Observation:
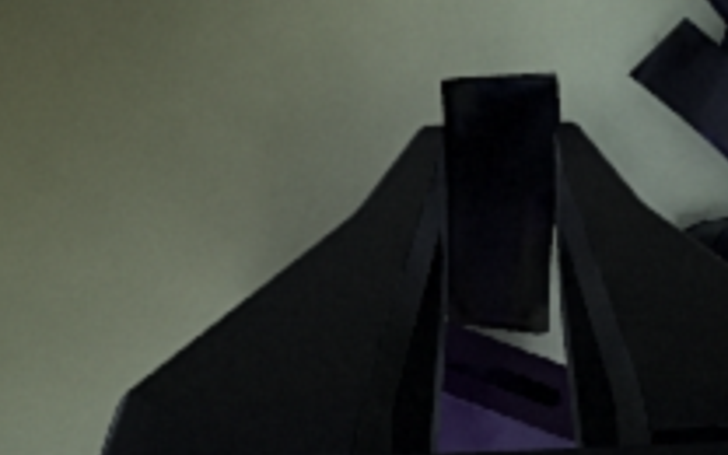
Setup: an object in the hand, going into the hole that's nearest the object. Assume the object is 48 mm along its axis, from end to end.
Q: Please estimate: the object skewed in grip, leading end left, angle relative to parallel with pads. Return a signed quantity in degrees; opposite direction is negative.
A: +3
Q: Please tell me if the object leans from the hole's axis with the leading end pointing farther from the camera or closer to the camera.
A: Farther
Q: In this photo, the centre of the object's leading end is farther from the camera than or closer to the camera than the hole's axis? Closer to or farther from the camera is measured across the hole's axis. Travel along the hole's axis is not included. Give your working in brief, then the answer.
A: Leading end at (497, 328), hole at (503, 378)
Gap along the axis ≈ 2.9 mm
Pushed straight in, it lands at (492, 342)
Its miss has a component of 28.5 px farther from the camera
Scale that way ≈ 5.0 px/mm
Offset = 28.5 / 5.0 = 5.7 mm
Final answer: Farther
